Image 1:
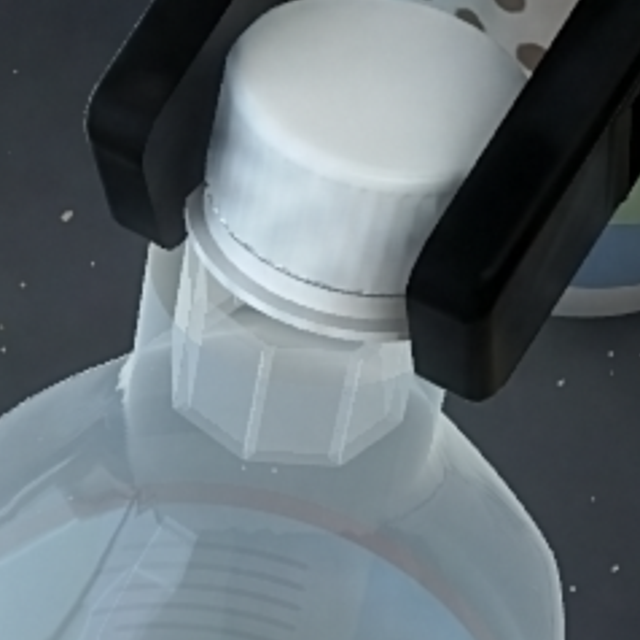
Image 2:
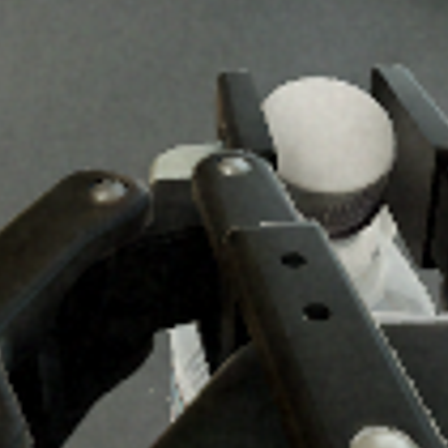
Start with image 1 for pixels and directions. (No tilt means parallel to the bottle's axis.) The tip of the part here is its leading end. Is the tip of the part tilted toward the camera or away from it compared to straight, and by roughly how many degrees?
Toward the camera, 5°
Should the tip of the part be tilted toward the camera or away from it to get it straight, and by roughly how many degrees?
Away from the camera, 5°
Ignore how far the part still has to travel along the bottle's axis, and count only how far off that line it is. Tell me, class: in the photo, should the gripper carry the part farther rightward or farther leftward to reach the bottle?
It should carry it farther leftward.
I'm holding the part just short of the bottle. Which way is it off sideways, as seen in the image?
Right.
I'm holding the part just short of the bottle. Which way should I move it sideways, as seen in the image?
Left.
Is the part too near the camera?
Yes
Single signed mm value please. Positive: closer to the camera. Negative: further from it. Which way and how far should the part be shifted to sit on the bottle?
-2.6
